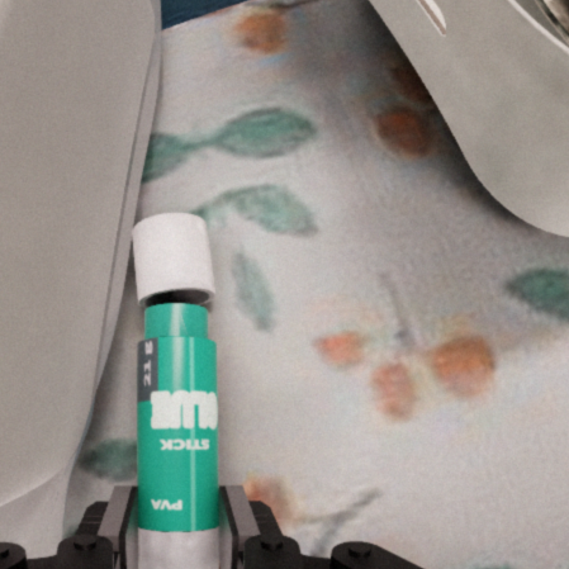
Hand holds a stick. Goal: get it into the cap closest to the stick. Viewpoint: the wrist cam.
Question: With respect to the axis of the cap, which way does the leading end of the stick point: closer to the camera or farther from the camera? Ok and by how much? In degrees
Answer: 1 deg farther
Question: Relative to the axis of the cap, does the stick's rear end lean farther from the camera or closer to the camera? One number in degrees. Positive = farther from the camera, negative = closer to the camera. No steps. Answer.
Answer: -1
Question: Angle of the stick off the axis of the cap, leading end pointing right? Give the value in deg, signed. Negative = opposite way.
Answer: +5
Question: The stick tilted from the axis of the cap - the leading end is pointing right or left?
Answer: right
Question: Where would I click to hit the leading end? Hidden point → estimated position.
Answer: [176, 311]
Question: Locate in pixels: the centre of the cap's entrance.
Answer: [177, 299]
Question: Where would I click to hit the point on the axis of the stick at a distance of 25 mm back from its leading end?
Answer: [177, 392]
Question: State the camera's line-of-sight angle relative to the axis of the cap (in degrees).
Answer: 74
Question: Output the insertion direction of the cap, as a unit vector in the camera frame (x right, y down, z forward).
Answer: [-0.10, -0.98, 0.14]
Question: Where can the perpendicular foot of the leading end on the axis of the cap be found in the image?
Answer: [178, 312]
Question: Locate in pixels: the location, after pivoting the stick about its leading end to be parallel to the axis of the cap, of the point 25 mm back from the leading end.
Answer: [184, 392]
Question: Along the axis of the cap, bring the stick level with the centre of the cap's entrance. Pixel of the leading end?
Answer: [175, 298]
